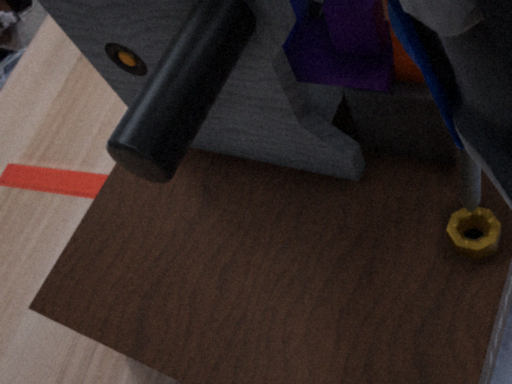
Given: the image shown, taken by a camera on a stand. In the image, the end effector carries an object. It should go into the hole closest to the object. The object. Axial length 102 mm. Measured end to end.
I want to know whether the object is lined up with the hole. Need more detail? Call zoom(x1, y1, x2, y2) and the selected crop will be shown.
zoom(390, 140, 510, 260)
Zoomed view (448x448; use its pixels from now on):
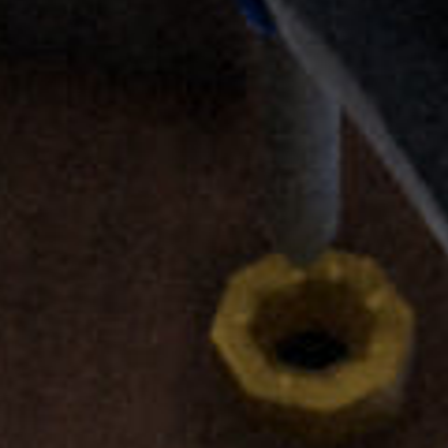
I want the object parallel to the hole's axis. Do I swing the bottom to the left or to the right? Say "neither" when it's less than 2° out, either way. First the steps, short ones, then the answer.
Bottom at [301, 262]
20 mm back along its center line: [298, 146]
If it were straight, that would be at [295, 146]
The difference has a component of 2.9 px to the right
At about 13.1 px/mm, that's 2.9 / 13.1 = 0.2 mm
Its rear end leans asin(0.2 / 20) = 1° that way, so its bottom points to the left
Answer: neither
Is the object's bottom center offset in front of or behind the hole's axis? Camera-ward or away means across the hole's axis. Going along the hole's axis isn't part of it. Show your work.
Bottom at [301, 262], hole at [310, 325]
Gap along the axis ≈ 1.1 mm
Pushed straight in, it lands at [301, 268]
Its miss has a component of 57.6 px away from the viewer
Scale that way ≈ 9.9 px/mm
Offset = 57.6 / 9.9 = 5.8 mm
Answer: behind
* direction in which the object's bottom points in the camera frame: [0.33, 0.50, 0.80]
